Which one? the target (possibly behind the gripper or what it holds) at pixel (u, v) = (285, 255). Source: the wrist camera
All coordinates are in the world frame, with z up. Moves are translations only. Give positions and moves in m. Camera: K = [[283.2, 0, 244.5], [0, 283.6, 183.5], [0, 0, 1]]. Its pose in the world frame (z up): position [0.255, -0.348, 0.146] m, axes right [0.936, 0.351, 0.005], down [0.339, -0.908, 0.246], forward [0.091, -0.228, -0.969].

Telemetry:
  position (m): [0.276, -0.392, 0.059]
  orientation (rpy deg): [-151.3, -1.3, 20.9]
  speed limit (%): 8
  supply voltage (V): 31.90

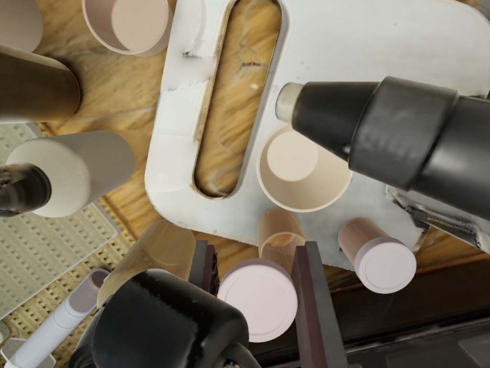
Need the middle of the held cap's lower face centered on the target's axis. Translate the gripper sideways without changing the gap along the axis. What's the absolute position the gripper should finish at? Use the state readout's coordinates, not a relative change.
[0.289, -0.390, 0.059]

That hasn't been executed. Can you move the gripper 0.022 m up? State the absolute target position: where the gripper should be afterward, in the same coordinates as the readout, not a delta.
[0.276, -0.392, 0.081]
